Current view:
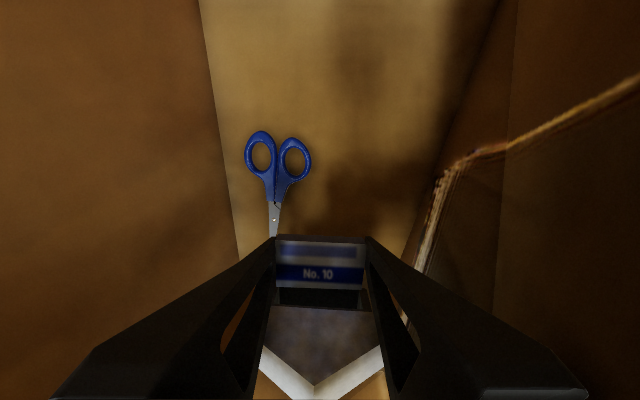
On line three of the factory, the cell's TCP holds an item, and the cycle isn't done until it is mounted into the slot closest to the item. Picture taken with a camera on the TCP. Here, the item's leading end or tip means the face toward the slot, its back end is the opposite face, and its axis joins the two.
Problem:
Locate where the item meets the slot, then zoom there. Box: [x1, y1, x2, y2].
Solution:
[250, 200, 400, 350]
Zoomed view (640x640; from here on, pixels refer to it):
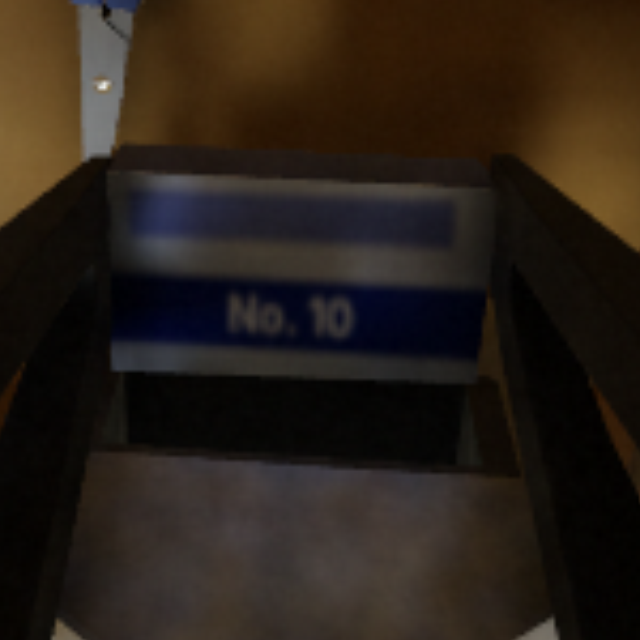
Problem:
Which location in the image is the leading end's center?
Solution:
(294, 353)
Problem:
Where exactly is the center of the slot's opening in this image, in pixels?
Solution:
(291, 411)
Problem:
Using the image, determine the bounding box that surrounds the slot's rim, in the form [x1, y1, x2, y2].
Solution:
[98, 362, 482, 467]
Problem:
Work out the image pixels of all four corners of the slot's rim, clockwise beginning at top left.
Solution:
(123, 362), (465, 381), (482, 467), (98, 445)
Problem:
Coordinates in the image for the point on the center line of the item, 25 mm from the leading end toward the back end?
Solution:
(302, 181)
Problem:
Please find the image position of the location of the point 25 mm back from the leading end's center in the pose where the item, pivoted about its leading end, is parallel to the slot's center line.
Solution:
(301, 201)
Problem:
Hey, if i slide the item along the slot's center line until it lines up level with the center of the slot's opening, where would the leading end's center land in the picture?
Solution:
(292, 399)
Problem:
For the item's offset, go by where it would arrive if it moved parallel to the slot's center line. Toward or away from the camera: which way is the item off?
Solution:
Away from the camera
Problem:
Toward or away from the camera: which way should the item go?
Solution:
Toward the camera
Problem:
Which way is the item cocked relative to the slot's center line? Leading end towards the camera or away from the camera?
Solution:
Towards
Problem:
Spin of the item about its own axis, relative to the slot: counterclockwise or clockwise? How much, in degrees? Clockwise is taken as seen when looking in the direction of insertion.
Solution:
Counterclockwise, 1.7 degrees
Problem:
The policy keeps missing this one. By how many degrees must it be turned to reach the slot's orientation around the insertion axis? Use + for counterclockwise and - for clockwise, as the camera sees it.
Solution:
-1.7°
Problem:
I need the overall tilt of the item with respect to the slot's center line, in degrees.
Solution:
13.9 degrees
